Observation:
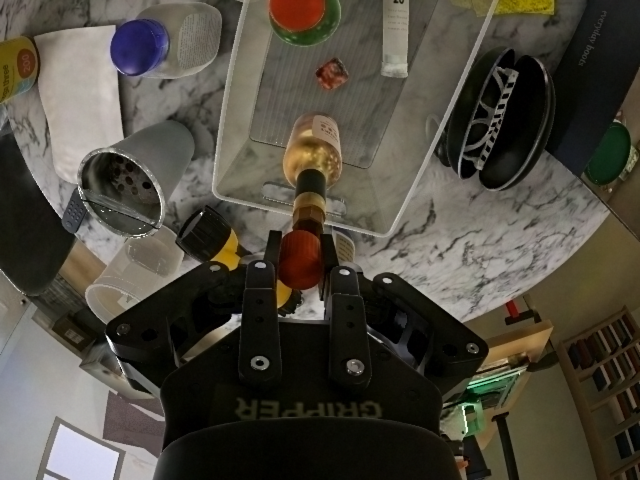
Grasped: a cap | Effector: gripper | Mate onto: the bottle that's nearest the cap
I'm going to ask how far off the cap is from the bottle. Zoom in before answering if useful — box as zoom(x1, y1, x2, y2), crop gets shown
zoom(240, 210, 340, 310)
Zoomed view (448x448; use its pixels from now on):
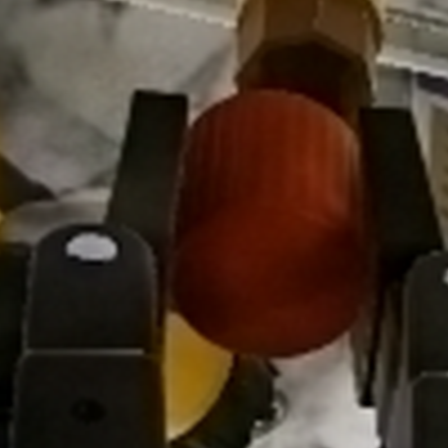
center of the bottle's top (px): [305, 89]
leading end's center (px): [271, 170]
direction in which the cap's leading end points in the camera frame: [-0.03, -0.52, 0.85]
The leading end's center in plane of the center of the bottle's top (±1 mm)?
no
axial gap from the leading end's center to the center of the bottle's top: 16.3 mm
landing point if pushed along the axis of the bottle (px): [278, 89]
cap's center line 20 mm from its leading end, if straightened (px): [261, 288]
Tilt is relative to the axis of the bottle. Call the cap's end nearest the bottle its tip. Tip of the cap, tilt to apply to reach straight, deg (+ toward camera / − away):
8°
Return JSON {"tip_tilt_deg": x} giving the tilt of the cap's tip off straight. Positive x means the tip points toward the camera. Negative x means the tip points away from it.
{"tip_tilt_deg": -8}
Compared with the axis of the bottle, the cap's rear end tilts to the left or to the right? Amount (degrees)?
right, 2°
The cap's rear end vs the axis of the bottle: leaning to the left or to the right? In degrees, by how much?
right, 2°
